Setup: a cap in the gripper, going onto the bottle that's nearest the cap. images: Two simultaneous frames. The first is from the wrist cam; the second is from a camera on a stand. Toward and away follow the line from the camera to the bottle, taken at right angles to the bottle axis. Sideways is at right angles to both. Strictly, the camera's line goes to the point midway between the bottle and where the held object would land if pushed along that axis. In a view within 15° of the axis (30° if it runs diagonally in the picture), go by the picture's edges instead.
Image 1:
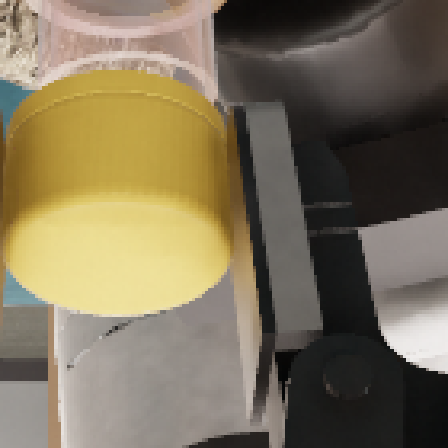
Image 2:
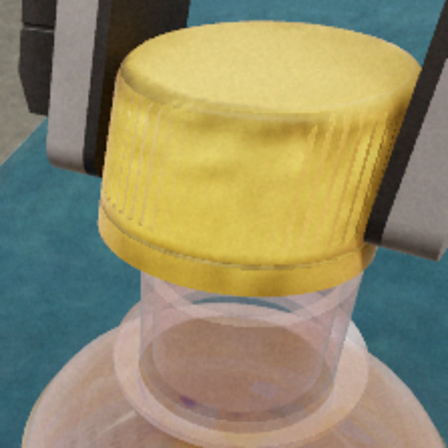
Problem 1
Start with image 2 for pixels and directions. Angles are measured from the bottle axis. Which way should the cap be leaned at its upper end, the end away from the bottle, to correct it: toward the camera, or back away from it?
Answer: Toward the camera
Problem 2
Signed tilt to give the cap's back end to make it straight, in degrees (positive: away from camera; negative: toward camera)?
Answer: -13°
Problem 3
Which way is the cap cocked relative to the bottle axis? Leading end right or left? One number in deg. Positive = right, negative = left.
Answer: -4
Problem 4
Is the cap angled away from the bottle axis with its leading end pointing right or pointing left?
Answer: left
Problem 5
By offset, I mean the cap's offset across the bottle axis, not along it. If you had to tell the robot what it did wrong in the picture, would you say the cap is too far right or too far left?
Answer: I'd say it's too far left.
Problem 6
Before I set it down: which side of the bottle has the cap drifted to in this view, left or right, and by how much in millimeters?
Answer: Left, 2 millimeters
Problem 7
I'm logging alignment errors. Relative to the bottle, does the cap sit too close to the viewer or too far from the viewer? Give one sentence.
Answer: It sits too close to the viewer.
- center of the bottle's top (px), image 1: (127, 96)
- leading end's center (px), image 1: (116, 142)
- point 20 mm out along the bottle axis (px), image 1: (131, 228)
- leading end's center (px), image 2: (229, 226)
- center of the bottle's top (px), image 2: (247, 252)
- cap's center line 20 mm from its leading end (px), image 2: (264, 62)
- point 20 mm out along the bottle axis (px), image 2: (267, 120)
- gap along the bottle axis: 6 mm
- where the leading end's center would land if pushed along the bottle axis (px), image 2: (225, 262)
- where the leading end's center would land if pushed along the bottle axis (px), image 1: (115, 105)
